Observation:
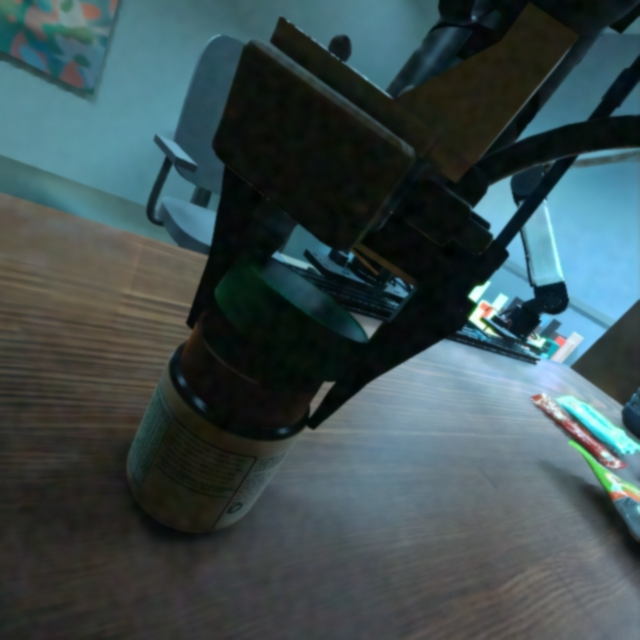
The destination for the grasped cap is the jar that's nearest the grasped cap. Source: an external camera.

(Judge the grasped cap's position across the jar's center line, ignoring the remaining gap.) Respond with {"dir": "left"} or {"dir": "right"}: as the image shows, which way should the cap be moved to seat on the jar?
{"dir": "left"}
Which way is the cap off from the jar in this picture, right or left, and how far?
Right, 3.2 mm
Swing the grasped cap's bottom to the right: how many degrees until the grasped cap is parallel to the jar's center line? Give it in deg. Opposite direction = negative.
7
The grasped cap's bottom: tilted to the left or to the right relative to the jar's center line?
left
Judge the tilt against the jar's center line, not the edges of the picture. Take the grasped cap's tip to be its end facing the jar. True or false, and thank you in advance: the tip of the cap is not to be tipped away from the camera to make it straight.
False
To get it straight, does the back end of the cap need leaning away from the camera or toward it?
Toward the camera
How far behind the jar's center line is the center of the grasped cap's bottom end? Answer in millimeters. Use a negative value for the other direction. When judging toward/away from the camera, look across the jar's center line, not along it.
9.6
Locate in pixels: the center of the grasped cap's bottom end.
(281,330)
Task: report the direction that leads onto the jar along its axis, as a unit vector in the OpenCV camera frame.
[-0.48, 0.81, 0.34]
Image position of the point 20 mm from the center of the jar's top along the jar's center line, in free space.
(286,307)
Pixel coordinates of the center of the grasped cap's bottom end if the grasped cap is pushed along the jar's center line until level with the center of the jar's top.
(276,340)
